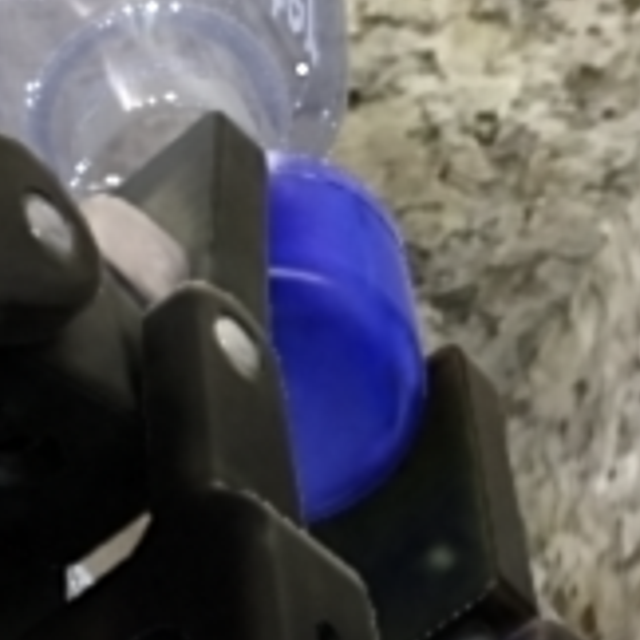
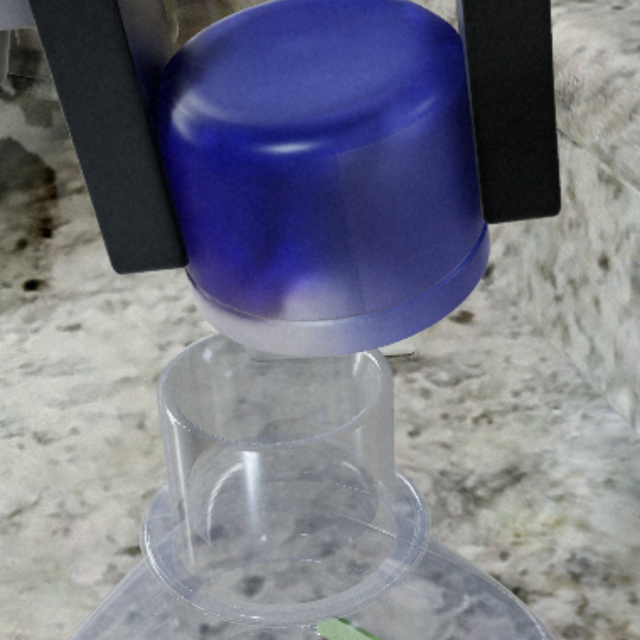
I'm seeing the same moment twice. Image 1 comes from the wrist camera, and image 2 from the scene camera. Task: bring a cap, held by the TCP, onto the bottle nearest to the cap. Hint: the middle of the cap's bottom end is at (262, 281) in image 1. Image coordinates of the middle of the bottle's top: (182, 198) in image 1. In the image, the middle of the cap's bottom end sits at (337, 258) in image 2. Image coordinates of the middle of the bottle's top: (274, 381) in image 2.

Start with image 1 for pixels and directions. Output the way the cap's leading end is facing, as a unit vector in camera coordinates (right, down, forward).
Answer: [-0.04, -0.34, 0.94]

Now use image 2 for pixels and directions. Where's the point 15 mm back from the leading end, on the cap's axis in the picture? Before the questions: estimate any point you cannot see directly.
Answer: (316, 133)

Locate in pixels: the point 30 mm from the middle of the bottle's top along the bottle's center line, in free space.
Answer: (255, 118)

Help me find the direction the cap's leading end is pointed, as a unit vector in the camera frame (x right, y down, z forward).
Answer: [0.18, 0.74, 0.64]

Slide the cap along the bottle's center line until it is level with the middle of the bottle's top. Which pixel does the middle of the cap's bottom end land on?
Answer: (342, 368)

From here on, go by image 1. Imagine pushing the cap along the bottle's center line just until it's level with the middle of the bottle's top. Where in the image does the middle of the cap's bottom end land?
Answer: (239, 224)

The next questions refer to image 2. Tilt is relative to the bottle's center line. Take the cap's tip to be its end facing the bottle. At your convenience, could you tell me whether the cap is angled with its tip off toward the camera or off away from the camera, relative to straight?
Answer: Away

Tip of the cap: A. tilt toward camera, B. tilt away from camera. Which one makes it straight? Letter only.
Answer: A

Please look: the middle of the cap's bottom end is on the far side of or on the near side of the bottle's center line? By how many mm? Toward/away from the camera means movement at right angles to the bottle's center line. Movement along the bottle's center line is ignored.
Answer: Far side, 2 mm

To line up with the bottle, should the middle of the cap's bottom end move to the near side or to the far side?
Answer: Near side

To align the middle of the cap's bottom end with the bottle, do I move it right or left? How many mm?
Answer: Left, 7 mm

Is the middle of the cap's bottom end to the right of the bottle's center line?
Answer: Yes

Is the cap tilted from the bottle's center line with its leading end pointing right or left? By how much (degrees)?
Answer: Right, 6.3°

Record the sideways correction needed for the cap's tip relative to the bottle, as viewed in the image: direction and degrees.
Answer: Left, 6.3°
